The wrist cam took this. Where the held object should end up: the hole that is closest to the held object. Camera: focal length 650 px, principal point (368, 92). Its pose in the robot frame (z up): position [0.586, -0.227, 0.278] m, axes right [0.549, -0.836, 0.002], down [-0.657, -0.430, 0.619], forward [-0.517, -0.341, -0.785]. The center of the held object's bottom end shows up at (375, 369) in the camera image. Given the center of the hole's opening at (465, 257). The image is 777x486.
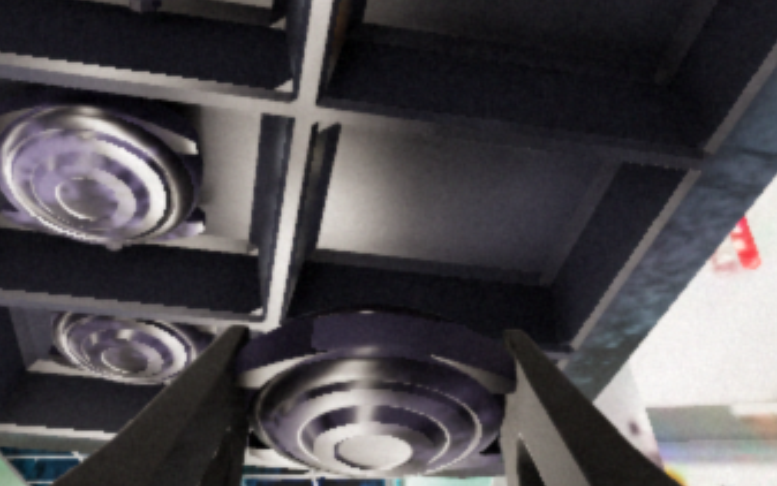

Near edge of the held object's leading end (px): (362, 297)
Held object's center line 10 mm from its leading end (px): (374, 433)
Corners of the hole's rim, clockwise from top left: (314, 121), (699, 172), (573, 353), (280, 324)
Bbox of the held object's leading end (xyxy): [252, 297, 499, 426]
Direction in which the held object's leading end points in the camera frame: [0.02, -0.62, 0.78]
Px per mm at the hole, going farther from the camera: 3.2
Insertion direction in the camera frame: [0.00, -0.62, 0.79]
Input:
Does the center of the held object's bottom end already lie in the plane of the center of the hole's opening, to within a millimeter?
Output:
No
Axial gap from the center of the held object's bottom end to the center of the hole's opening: 26.2 mm
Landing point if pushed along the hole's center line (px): (374, 240)
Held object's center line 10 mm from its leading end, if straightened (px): (375, 433)
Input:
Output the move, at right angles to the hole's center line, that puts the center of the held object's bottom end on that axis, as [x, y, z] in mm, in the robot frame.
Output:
[5.6, -18.1, 0.0]
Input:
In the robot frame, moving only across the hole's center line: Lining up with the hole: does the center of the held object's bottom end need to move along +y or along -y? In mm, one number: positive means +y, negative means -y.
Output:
-18.1
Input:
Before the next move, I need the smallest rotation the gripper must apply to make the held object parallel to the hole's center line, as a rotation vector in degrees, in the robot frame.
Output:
[1, 1, 0]
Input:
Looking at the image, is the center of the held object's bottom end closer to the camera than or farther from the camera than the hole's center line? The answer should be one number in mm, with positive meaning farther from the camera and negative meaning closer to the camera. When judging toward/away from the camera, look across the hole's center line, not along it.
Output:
-7.0
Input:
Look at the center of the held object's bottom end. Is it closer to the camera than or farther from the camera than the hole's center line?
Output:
Closer
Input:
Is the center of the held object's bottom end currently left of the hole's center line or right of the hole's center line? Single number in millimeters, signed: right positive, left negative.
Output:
-17.6
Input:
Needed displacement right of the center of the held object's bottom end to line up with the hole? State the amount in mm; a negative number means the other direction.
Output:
+17.6
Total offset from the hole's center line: 18.9 mm
